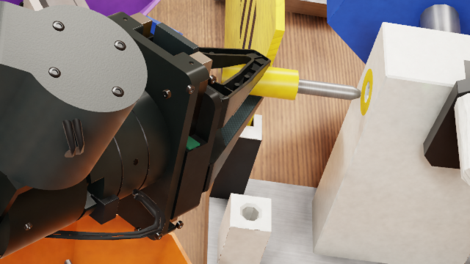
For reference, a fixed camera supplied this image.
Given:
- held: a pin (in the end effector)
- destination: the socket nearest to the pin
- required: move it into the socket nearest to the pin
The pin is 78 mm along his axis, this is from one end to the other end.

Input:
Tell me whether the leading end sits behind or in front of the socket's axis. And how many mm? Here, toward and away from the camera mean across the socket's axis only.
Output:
Unclear from this view: probably between 7.0 mm in front and 4.0 mm behind. I'd look again from closer, or from another side.
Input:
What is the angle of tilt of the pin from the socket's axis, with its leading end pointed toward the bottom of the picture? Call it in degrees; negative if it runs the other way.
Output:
-1
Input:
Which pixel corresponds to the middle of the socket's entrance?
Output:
[366, 92]
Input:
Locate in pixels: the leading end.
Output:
[360, 94]
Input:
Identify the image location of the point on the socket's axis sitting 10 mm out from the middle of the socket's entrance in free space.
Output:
[348, 89]
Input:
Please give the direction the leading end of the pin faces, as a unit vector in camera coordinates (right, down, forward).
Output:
[0.98, 0.12, 0.17]
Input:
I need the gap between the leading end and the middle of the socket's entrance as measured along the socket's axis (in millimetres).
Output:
3.7 mm
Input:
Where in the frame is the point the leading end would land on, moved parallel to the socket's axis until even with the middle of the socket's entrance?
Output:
[366, 95]
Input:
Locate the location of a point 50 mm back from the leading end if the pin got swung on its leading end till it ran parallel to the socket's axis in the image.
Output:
[270, 81]
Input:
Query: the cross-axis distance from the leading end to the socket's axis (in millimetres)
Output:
2.1 mm
